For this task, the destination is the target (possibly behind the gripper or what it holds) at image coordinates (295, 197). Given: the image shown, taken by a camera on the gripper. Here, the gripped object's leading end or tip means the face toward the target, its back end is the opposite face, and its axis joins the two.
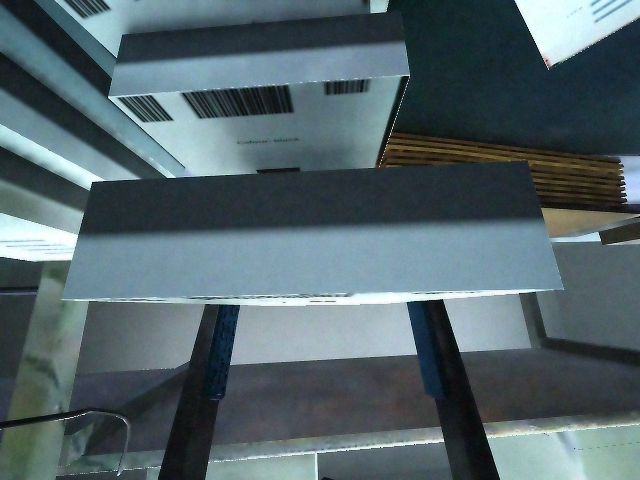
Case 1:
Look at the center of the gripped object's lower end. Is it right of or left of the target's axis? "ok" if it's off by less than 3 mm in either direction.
Right

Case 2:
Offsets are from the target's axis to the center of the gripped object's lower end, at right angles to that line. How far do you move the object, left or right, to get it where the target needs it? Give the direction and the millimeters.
13.1 mm left

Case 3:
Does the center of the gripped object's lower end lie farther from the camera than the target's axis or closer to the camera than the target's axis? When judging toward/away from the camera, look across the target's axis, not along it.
Closer

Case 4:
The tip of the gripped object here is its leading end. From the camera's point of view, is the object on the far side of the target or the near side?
The near side

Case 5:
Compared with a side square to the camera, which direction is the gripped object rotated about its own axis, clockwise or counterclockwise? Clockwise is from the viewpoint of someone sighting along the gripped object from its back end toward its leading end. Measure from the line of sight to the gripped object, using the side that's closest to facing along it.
Counterclockwise

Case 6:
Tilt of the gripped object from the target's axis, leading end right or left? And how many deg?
Right, 1°

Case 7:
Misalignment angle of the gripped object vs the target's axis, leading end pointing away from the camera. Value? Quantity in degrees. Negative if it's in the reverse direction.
1

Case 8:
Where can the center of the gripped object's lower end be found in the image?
[321, 253]

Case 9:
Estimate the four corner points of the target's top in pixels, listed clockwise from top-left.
[104, 97], [412, 72], [358, 230], [260, 235]

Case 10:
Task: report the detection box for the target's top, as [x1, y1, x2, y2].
[104, 72, 412, 235]

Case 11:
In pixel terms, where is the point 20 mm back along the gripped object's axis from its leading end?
[321, 294]

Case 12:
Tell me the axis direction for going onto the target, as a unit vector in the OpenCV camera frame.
[-0.04, -0.97, 0.25]

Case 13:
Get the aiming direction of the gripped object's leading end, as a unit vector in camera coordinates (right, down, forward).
[-0.02, -0.96, 0.27]

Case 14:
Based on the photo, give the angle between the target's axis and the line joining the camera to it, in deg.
66°

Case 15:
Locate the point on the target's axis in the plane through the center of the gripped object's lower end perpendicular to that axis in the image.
[296, 258]

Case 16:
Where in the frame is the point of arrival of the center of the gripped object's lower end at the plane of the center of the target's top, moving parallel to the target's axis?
[318, 187]

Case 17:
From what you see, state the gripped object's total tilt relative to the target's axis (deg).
2°

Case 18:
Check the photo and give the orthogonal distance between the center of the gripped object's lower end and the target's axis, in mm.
18.6 mm
